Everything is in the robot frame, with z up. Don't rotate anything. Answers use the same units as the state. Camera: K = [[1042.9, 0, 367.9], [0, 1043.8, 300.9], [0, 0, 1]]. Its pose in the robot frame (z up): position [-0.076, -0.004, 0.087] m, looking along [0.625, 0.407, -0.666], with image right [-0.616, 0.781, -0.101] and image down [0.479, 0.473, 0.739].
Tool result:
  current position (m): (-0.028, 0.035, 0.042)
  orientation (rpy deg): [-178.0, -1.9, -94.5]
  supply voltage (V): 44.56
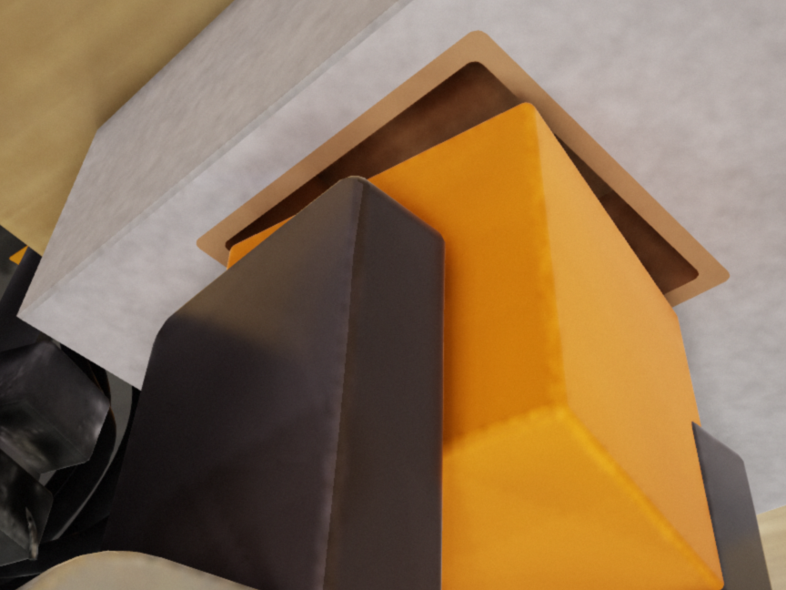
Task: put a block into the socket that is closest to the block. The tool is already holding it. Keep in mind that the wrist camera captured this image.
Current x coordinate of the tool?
-0.028

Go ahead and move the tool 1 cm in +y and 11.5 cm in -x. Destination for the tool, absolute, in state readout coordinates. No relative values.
(-0.143, 0.045, 0.042)

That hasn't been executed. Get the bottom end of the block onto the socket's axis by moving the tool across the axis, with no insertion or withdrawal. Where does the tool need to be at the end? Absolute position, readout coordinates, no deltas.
(-0.028, 0.035, 0.042)
